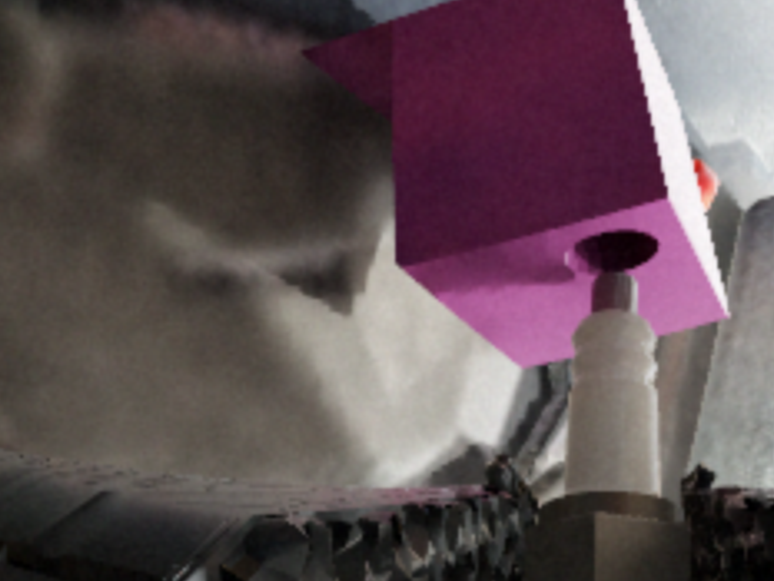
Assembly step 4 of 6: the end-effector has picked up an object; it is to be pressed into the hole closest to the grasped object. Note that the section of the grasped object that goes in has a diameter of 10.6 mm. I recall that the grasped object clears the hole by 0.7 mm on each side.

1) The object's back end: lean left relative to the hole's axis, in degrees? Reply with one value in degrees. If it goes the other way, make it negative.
9
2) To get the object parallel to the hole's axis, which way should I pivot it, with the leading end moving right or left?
left
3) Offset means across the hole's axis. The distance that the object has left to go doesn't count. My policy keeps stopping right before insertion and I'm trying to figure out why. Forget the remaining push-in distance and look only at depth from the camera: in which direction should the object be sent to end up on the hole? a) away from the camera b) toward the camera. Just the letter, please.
b
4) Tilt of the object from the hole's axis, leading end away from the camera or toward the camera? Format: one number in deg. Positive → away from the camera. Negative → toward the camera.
9
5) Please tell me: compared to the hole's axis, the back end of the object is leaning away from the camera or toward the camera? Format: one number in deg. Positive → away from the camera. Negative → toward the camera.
-9
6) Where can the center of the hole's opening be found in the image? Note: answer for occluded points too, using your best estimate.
(612, 253)
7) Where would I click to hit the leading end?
(614, 281)
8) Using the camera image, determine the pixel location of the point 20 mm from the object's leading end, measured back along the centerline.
(612, 420)
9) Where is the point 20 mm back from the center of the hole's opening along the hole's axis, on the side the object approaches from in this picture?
(638, 401)
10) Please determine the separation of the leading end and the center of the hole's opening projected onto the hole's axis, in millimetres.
1.9
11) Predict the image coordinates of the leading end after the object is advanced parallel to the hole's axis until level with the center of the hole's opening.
(612, 268)
